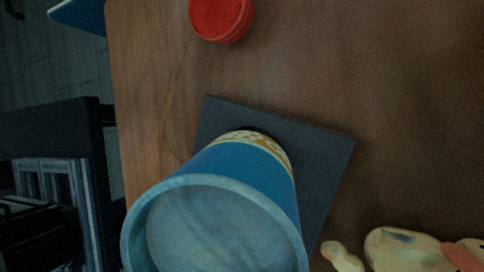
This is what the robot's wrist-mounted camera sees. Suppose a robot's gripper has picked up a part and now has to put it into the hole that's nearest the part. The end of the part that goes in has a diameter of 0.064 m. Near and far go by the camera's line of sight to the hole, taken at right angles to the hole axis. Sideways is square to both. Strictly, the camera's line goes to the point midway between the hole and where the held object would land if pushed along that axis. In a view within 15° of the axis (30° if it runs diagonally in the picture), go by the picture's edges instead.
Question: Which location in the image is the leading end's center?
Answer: (244, 176)
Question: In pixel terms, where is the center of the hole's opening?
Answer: (247, 170)
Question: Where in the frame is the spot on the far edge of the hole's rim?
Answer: (216, 189)
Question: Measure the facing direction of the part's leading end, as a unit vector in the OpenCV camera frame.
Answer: [0.17, -0.21, 0.96]
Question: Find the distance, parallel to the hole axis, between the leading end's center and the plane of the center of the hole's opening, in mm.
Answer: 9.8 mm
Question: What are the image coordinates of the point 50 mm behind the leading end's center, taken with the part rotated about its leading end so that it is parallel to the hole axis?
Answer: (200, 203)
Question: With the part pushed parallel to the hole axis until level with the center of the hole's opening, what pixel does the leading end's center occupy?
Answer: (250, 172)
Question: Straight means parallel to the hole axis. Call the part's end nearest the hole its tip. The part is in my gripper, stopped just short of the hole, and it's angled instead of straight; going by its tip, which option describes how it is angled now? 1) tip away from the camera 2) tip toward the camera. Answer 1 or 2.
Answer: 1
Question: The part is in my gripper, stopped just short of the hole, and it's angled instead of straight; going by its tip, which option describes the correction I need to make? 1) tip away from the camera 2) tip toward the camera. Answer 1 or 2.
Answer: 2
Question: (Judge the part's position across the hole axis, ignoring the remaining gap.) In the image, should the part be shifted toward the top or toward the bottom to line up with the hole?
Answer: Toward the top
